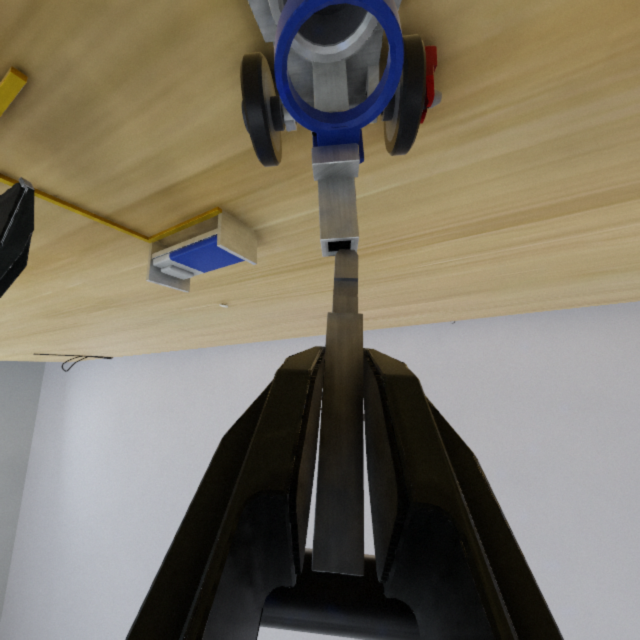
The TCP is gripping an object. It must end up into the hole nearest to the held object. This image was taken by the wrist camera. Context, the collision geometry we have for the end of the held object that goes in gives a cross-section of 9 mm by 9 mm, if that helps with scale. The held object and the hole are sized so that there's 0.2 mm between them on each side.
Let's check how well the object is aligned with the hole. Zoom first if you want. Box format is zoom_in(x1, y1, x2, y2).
zoom_in(300, 220, 410, 330)
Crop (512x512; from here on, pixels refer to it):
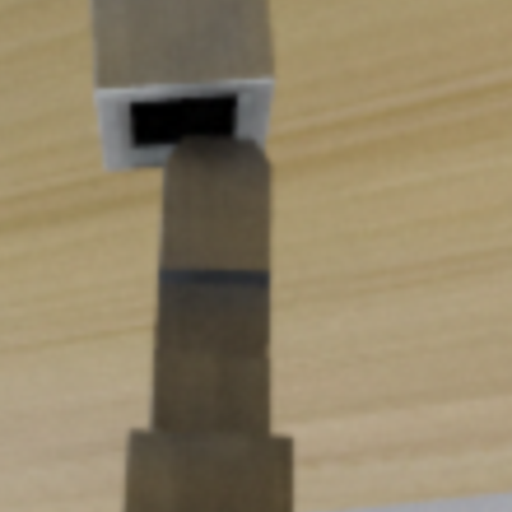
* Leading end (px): [216, 159]
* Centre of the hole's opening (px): [184, 129]
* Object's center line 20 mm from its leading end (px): [210, 353]
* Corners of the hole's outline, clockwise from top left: [124, 105], [245, 96], [239, 152], [128, 159]
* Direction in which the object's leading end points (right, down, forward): [0.07, -0.89, 0.45]
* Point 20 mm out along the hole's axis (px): [197, 346]
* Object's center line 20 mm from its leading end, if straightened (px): [231, 378]
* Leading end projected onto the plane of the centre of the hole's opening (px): [214, 128]
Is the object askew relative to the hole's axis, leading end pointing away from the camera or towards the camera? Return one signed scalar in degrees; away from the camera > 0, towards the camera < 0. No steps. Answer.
15.1
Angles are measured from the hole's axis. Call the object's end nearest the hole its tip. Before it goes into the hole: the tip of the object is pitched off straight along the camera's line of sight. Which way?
Away from the lens
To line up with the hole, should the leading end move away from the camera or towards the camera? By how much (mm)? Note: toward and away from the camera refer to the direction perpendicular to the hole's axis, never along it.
0 mm
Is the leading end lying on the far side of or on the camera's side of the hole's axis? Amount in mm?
0 mm
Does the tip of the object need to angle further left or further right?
Further left
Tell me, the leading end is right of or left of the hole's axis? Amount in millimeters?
3 mm right
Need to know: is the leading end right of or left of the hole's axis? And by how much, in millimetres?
3 mm right
